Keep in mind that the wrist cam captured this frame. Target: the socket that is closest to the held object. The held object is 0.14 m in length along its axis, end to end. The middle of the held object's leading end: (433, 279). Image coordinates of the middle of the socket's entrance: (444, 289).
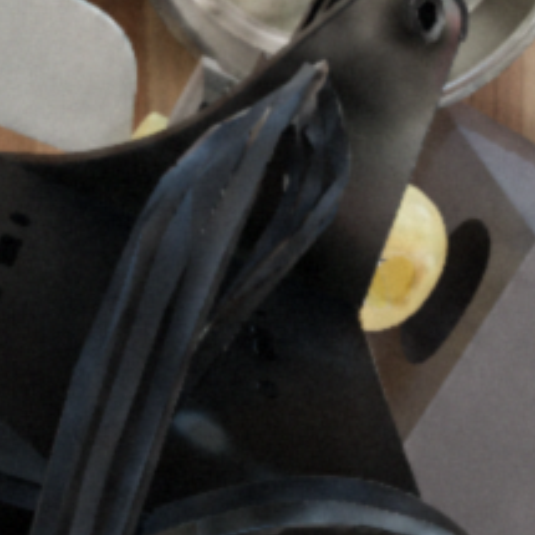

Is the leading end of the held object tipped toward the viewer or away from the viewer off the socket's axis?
Toward

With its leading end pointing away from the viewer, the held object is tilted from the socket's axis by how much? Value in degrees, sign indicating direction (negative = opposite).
-6

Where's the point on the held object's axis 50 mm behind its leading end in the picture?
(179, 158)

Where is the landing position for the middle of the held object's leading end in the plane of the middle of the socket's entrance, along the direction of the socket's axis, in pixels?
(446, 286)
